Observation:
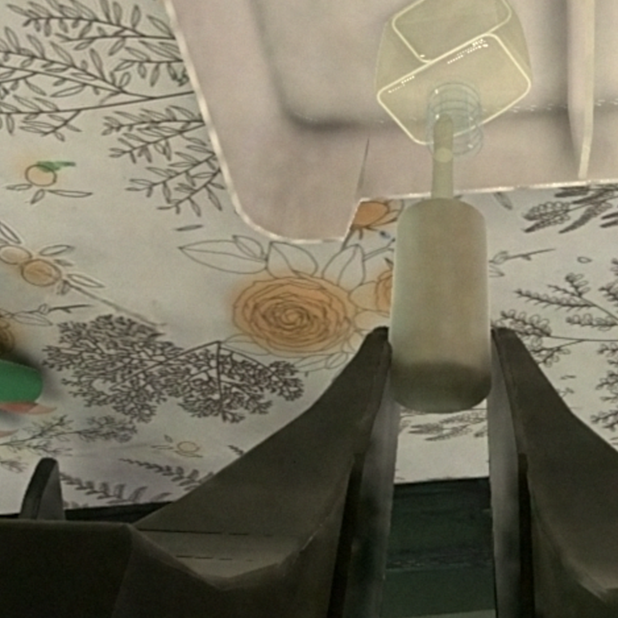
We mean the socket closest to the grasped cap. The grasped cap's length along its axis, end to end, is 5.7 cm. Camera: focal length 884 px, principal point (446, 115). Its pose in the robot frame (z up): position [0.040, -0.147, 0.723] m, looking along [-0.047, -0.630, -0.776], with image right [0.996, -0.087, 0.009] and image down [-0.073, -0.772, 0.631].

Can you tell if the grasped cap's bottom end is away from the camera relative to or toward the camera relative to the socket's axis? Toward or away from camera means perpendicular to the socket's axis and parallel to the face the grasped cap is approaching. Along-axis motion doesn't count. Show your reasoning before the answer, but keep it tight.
Leading end at (443, 117), socket at (454, 144)
Gap along the axis ≈ 0.5 mm
Pushed straight in, it lands at (443, 115)
Its miss has a component of 28.6 px toward the camera
Scale that way ≈ 3.93 px/mm
Offset = 28.6 / 3.93 = 7.3 mm
=> toward

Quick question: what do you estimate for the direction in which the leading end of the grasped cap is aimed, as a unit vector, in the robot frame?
[0.03, 0.07, -1.00]

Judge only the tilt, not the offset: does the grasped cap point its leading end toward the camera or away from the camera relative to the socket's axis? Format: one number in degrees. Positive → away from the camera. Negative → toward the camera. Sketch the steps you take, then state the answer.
If it were straight, the grasped cap would be seen about 39° from end-on
It's seen about 44° from end-on
Its rear end leans 44 - 39 = 5° away from the camera, so its leading end points toward the camera
=> -5

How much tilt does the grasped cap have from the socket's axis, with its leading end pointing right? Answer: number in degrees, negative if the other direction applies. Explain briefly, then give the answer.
Leading end at (443, 117)
50 mm back along its center line: (439, 346)
If it were straight, that would be at (446, 331)
The difference has a component of 7.0 px left
At about 6.7 px/mm, that's 7.0 / 6.7 = 1.0 mm
Its rear end leans asin(1.0 / 50) = 1° that way, so its leading end points right
=> +1

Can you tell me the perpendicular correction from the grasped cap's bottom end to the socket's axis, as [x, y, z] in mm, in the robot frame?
[1.6, -7.4, 0.0]

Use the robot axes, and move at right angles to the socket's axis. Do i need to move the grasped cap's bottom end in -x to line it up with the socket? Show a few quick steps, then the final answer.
Move right ≈ 2.1 mm, along [1.00, -0.07, 0.00]
Move away from the camera ≈ 7.3 mm, along [-0.07, -1.00, 0.00]
x: 2.1 × 1.0 + 7.3 × -0.07 = 1.6 mm
=> no
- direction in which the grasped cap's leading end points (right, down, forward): [0.01, -0.69, 0.73]
